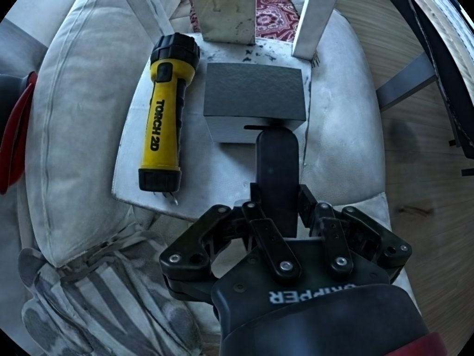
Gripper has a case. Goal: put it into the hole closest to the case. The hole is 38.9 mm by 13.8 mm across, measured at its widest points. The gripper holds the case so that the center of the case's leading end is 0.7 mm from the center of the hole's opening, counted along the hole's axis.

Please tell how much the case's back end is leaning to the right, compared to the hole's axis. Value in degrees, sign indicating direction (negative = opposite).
0
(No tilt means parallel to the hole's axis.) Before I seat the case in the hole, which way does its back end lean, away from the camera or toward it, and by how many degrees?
Away from the camera, by 3 degrees.
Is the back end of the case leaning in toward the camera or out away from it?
away
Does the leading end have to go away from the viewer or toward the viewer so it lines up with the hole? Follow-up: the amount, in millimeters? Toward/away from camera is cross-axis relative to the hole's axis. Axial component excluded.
Hard to tell from this view: somewhere between 4.0 mm toward and 9.0 mm away. A closer look or another angle would help.
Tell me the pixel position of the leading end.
x=276, y=126
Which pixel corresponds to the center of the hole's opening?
x=264, y=128
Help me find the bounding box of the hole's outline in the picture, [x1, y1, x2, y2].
[243, 124, 287, 131]
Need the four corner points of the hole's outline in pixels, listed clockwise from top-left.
x=244, y=124, x=287, y=127, x=283, y=131, x=243, y=129
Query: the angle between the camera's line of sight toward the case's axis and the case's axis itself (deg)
76 degrees
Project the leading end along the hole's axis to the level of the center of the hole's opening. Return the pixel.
x=276, y=126
